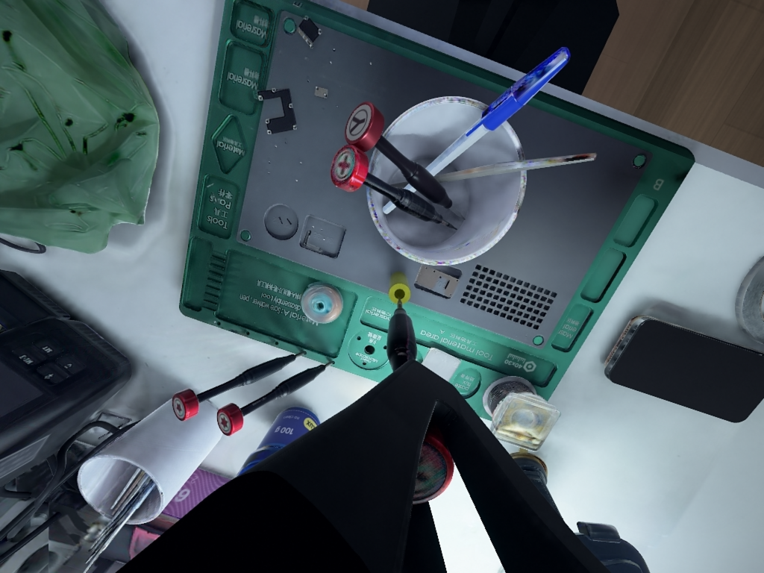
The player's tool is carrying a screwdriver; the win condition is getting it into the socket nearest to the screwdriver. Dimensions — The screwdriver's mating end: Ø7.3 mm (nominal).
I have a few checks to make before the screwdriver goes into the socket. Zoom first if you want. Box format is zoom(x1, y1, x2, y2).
zoom(350, 250, 450, 350)
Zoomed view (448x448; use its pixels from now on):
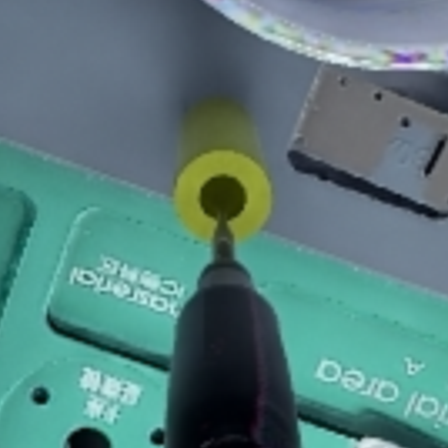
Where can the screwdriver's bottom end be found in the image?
(221, 213)
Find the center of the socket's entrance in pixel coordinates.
(222, 198)
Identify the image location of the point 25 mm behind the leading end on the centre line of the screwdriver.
(224, 260)
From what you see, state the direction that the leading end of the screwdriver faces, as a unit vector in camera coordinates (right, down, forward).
[0.06, -0.22, 0.97]
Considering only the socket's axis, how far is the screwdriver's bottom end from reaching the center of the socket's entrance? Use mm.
3 mm
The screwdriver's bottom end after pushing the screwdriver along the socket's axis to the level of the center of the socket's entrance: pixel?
(221, 208)
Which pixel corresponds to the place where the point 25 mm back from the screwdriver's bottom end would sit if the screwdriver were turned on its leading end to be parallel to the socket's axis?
(225, 262)
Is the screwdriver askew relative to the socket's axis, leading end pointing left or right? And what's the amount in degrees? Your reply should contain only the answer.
0°
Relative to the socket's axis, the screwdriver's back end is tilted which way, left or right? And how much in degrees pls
0°
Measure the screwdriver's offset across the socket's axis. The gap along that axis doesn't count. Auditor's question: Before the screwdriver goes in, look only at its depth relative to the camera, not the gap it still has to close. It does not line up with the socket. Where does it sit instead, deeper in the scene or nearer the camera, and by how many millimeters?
Deeper in the scene, 2 mm
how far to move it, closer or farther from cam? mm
closer, 2 mm
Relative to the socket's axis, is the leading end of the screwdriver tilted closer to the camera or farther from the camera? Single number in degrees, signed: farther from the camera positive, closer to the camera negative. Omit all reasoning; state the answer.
+1
